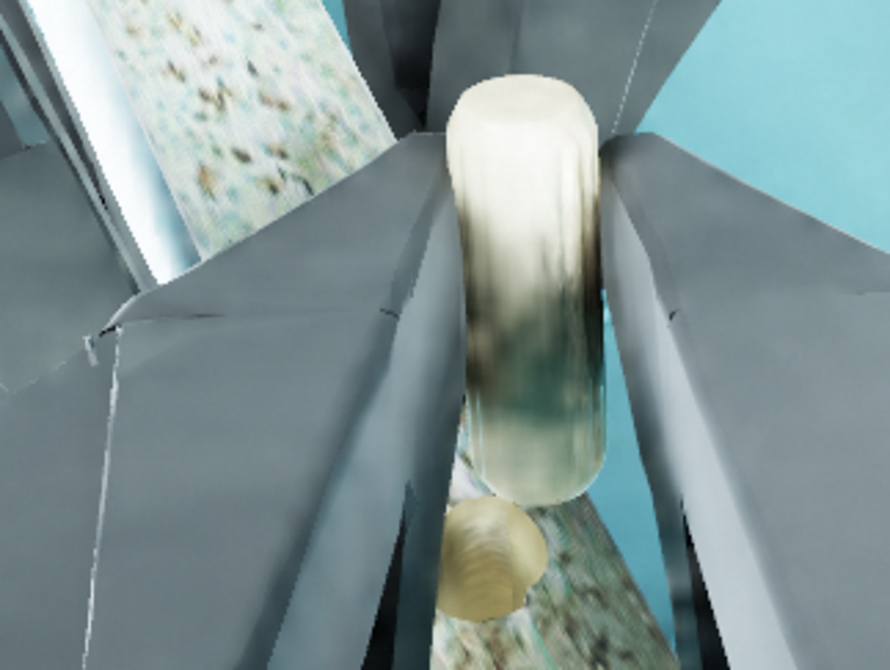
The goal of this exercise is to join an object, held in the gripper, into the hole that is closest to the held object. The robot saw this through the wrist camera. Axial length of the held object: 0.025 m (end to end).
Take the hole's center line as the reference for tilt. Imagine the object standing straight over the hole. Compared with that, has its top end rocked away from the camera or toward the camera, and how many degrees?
Away from the camera, 24.9 degrees.

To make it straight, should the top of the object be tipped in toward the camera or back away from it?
It should be tipped 24.9 degrees in toward the camera.

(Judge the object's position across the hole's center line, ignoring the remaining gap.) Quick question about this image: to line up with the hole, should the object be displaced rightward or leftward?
It should be displaced leftward.
